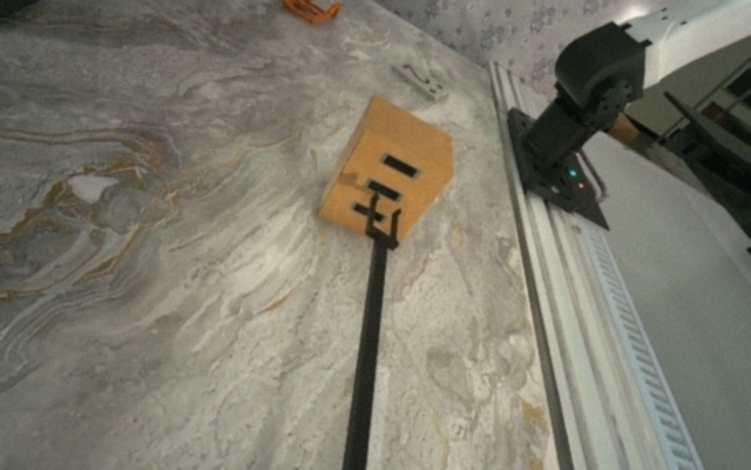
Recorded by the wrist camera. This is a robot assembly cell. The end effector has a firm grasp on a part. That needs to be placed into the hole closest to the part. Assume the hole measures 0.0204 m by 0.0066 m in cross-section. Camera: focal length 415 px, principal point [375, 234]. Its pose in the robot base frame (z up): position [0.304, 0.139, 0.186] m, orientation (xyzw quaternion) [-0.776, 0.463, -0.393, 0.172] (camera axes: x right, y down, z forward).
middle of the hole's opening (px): [383, 190]
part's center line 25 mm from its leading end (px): [383, 229]
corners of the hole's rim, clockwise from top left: [371, 179], [400, 194], [395, 201], [366, 187]
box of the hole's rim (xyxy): [366, 179, 400, 201]
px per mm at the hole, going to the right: 1.6
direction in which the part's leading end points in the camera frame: [0.09, -0.65, 0.76]
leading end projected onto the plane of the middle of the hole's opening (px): [387, 192]
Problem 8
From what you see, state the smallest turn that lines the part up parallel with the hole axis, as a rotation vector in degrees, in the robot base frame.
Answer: [0, -2, 0]
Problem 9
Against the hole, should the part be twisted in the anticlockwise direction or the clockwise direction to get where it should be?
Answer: anticlockwise
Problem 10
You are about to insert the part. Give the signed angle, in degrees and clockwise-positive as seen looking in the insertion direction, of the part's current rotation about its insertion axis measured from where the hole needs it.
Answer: +9°
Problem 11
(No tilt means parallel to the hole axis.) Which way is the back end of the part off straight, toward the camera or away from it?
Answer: Toward the camera, by 2°.
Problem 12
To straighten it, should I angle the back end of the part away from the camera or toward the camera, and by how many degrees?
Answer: Away from the camera, 2 degrees
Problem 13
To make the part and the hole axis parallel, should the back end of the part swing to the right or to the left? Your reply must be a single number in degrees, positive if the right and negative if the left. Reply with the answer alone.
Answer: -1
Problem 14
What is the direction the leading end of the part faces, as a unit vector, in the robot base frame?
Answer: [0.98, 0.18, -0.03]
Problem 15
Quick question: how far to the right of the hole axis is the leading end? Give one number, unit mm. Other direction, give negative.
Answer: +2.5
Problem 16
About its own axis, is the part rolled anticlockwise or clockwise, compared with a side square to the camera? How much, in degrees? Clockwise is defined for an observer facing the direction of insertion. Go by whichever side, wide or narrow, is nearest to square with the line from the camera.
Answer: clockwise, 32 deg
